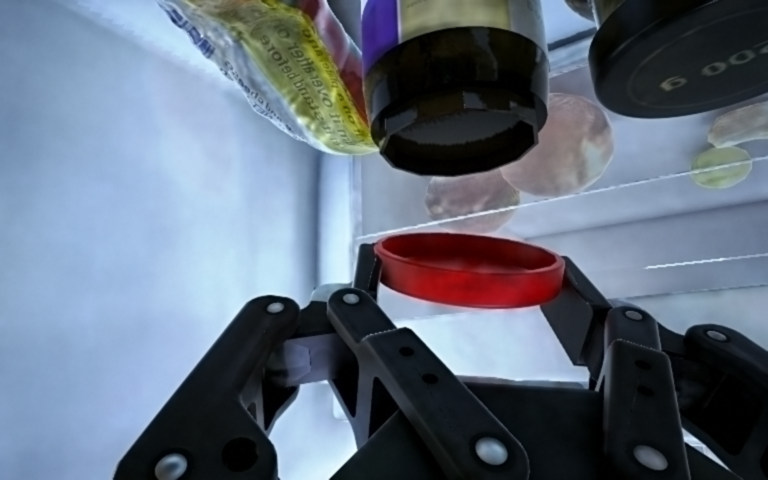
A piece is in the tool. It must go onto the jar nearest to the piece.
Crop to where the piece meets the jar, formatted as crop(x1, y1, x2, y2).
crop(260, 80, 590, 410)
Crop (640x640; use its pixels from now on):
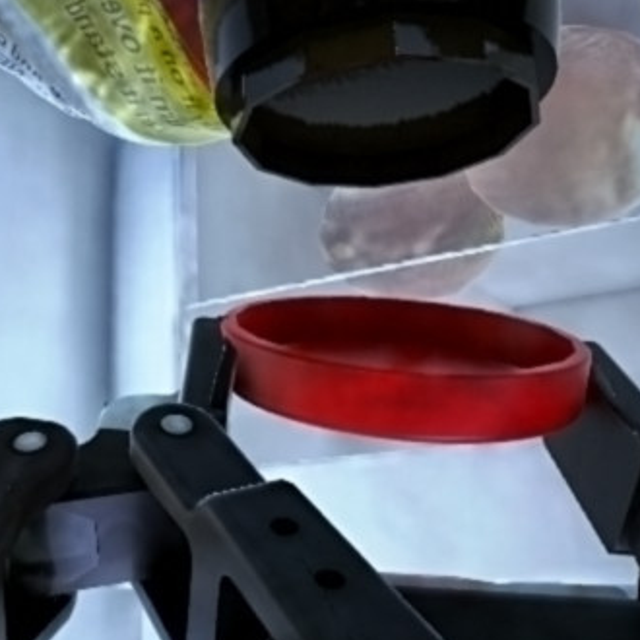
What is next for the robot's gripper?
Tilt the piece's tail end 9.0° right and 23.6° closer to the camera, pivoting on its leading end. Then push it straight on.
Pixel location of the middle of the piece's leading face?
[400, 327]
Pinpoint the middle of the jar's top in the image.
[383, 132]
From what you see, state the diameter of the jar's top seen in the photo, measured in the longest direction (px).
309 px
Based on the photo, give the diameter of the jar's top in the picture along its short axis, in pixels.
129 px
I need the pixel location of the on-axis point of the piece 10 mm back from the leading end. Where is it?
[395, 381]
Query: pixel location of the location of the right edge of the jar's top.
[543, 115]
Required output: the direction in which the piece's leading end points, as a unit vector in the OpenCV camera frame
[0.05, -0.98, -0.19]
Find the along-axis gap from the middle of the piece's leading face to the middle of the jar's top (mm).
37.8 mm
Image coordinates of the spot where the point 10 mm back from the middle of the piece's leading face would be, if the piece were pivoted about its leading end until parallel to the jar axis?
[404, 382]
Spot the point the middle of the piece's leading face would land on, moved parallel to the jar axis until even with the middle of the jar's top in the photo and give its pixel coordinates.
[386, 131]
